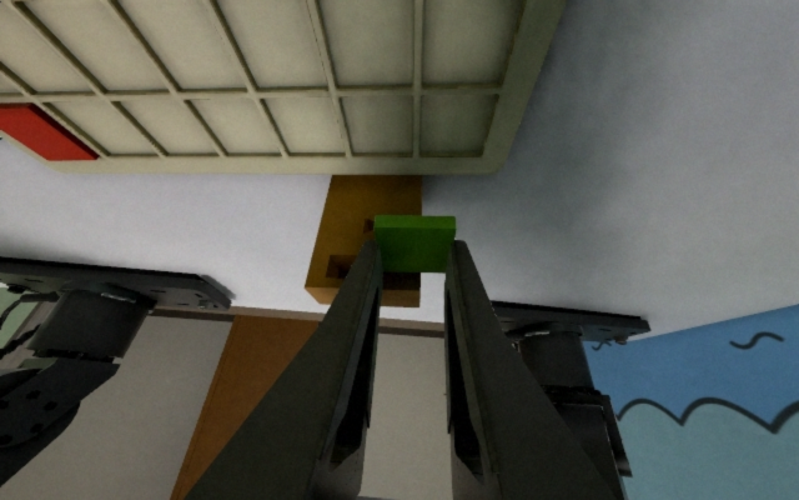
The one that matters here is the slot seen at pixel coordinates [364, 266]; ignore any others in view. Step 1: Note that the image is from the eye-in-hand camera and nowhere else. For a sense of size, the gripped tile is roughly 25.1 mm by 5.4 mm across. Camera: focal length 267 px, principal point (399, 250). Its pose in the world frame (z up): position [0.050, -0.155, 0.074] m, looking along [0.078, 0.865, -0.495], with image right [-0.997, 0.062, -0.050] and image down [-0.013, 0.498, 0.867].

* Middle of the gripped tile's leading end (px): (413, 266)
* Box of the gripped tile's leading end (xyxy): [380, 260, 447, 273]
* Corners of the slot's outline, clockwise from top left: (330, 254), (402, 256), (401, 280), (325, 277)
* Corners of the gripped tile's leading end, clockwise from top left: (381, 260), (446, 261), (447, 273), (380, 271)
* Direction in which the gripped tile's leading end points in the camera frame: [0.03, 0.60, 0.80]
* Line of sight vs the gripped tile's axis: 34°
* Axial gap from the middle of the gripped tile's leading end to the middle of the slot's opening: 4.0 mm
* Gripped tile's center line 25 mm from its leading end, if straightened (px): (413, 229)
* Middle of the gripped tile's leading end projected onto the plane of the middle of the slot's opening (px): (414, 271)
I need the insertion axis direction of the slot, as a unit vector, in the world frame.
[0.01, 1.00, 0.00]
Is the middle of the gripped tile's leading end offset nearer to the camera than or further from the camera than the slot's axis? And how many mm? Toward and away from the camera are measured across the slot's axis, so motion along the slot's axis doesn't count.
Nearer, 6.3 mm
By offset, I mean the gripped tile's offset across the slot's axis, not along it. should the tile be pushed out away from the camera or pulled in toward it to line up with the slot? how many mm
pushed out away from the camera, 6.3 mm
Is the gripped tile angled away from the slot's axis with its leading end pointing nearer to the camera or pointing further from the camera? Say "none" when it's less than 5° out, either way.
Nearer
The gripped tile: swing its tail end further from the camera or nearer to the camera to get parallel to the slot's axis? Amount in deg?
Nearer, 7°
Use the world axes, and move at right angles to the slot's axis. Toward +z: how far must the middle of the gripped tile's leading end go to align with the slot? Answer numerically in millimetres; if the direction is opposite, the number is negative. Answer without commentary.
-1.5
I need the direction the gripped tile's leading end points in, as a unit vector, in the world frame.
[0.02, 0.99, 0.13]
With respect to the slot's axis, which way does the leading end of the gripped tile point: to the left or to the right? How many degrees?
Left, 3°
